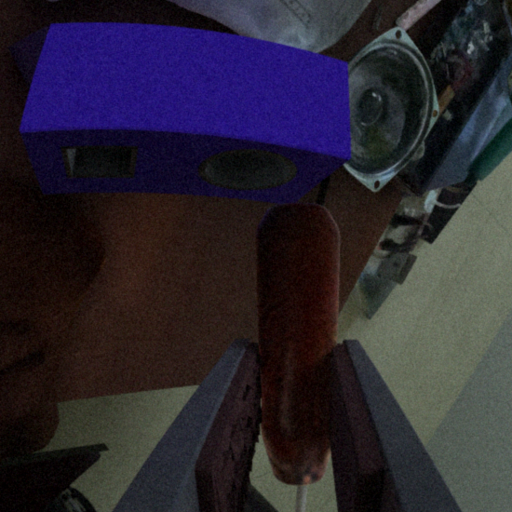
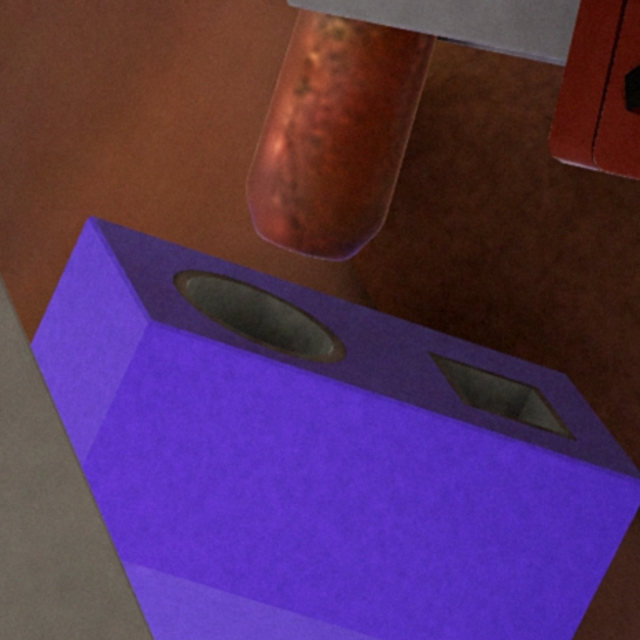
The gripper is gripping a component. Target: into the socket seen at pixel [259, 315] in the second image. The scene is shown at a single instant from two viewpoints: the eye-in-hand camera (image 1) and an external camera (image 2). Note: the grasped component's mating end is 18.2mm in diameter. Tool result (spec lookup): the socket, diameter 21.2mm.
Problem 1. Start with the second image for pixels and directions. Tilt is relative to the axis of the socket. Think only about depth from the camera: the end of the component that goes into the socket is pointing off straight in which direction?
Toward the camera

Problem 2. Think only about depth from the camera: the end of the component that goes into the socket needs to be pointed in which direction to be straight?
Away from the camera

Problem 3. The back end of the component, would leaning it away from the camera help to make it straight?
No

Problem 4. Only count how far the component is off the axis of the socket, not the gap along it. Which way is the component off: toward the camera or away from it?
Toward the camera, 19.0 mm.

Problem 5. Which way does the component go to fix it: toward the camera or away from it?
Away from the camera, 19.0 mm.

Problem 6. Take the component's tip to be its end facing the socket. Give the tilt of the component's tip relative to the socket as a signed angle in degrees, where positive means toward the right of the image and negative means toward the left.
+8°

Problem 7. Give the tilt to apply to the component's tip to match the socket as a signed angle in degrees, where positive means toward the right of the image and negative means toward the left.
-8°
